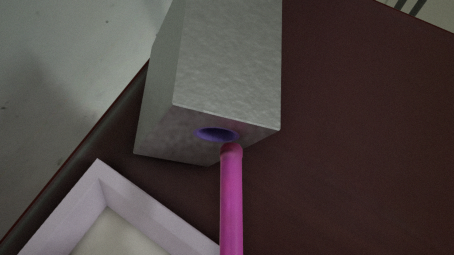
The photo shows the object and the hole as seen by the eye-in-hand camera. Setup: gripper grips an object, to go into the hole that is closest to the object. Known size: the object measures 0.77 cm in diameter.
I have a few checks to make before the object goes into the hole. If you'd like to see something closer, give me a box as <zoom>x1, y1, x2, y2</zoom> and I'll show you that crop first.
<zoom>150, 70, 310, 230</zoom>
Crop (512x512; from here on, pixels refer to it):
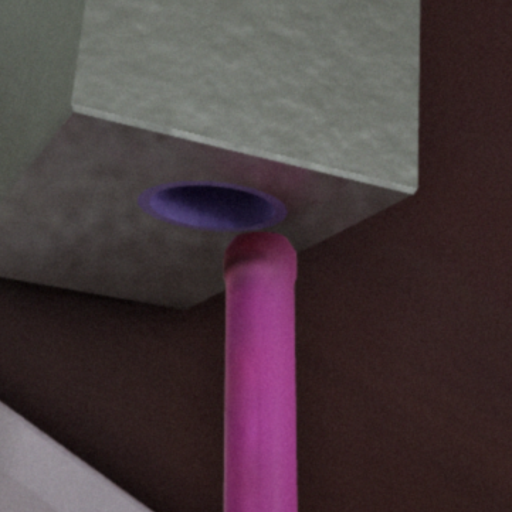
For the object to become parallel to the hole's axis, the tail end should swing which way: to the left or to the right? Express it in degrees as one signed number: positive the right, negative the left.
-4
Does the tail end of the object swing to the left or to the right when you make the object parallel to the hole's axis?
left
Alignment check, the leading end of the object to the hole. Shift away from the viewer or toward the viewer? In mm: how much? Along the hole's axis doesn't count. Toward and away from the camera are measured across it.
toward, 0.8 mm
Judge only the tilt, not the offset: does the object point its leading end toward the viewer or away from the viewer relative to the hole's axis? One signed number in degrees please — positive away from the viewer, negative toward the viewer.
0
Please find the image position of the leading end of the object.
(259, 240)
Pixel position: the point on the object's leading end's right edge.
(296, 240)
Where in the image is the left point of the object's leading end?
(223, 239)
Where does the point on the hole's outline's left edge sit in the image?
(149, 203)
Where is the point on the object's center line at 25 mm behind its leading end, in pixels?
(260, 481)
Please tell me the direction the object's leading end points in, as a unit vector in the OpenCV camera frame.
[0.00, -0.93, 0.36]
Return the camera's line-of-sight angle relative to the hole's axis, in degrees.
71 degrees
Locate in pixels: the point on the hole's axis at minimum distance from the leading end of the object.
(210, 234)
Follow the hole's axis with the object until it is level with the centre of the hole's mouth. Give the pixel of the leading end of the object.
(261, 214)
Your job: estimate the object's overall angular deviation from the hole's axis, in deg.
4 degrees
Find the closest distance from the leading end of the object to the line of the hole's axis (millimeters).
5.4 mm
